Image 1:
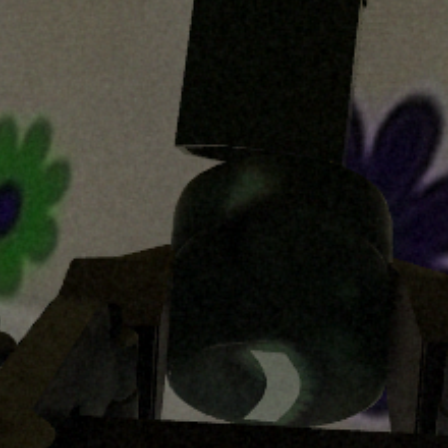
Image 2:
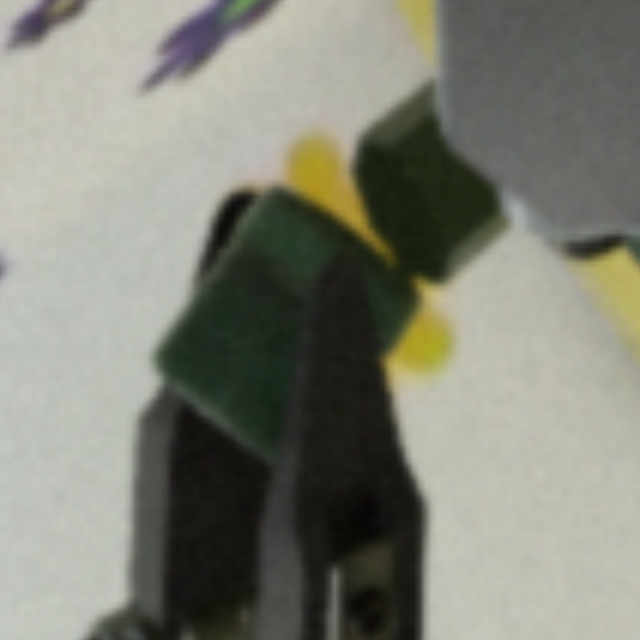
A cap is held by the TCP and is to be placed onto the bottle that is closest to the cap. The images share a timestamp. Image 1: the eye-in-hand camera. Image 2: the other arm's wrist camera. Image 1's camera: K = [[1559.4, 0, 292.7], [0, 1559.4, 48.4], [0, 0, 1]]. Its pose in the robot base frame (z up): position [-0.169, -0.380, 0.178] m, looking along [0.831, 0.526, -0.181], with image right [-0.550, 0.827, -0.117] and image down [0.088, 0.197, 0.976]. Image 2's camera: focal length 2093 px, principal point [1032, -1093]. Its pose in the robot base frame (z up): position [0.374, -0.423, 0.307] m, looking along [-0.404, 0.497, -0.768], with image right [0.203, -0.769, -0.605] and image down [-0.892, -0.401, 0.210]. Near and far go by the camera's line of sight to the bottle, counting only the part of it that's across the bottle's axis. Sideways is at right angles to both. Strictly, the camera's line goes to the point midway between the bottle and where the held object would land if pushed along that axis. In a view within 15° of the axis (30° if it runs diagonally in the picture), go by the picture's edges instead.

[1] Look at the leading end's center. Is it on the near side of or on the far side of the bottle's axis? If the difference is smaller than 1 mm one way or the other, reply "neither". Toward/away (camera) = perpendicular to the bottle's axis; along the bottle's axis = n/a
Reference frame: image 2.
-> far side

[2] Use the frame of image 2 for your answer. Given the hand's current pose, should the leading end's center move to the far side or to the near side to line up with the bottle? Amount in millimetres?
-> 3.6 mm to the near side

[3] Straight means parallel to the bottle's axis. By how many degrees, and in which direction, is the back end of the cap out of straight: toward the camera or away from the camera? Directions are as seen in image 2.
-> 18°, away from the camera

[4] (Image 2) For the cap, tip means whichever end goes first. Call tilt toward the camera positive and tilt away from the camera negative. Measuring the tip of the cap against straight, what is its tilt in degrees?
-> +18°

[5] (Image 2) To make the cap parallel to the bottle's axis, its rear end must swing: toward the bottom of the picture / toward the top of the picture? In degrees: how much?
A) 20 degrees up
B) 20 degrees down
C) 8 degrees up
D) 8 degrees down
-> A

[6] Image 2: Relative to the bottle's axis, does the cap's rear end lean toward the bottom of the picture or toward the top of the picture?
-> down

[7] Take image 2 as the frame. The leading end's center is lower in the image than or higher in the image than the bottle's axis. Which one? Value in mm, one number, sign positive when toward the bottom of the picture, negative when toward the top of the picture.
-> -1.8

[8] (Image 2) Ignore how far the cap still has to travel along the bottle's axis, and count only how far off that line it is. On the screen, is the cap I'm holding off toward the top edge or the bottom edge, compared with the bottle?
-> top
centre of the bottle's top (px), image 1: [261, 159]
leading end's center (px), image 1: [283, 206]
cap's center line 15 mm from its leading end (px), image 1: [279, 297]
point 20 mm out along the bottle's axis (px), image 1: [244, 295]
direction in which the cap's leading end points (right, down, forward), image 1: [0.03, -0.80, 0.60]
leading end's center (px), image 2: [351, 234]
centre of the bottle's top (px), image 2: [399, 210]
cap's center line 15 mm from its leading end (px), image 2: [286, 331]
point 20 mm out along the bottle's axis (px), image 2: [291, 299]
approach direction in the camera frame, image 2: [0.61, -0.21, 0.77]
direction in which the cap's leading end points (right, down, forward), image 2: [0.48, -0.63, 0.61]
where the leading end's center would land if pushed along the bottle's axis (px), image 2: [386, 206]
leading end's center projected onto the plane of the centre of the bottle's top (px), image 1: [288, 162]
